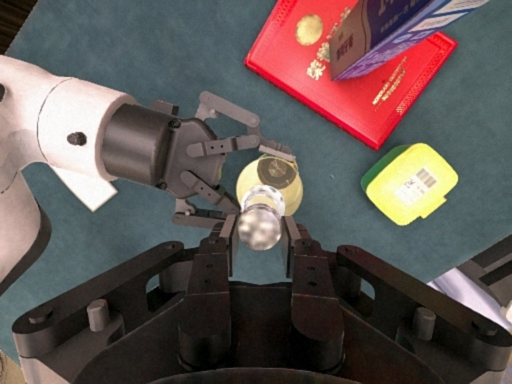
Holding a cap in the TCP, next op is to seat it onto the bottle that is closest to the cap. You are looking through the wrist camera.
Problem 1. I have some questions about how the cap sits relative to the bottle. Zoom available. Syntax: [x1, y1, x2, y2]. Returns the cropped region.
[210, 180, 310, 280]
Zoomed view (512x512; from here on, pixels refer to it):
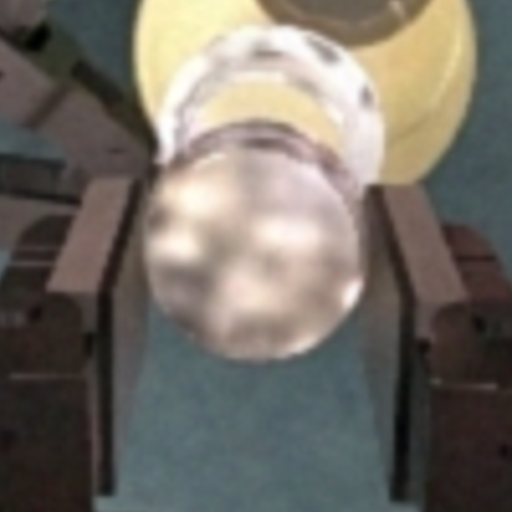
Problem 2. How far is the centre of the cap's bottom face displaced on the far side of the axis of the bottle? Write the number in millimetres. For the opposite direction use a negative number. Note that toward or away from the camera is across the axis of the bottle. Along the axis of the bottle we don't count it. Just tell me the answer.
5.5
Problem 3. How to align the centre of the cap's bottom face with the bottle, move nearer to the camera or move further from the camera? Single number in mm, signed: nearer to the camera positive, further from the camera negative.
5.5
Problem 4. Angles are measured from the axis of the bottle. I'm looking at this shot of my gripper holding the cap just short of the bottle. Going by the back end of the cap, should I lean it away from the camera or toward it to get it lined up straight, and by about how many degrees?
Away from the camera, 9°
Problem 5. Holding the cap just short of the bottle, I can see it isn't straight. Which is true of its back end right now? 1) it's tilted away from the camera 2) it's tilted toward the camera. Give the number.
2
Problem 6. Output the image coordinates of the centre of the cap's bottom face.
[256, 227]
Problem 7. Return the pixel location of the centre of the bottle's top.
[262, 160]
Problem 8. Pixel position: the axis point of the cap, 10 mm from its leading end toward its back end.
[255, 247]
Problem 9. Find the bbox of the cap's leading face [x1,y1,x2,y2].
[146, 118, 366, 334]
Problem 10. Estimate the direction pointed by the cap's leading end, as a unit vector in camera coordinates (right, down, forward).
[0.02, -0.11, 0.99]
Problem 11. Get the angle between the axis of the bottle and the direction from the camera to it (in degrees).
19
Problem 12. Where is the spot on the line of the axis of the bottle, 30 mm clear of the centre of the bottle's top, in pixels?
[234, 244]
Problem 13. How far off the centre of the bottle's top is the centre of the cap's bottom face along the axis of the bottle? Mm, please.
9.7 mm
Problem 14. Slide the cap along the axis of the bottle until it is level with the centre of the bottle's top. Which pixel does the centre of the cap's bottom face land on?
[263, 201]
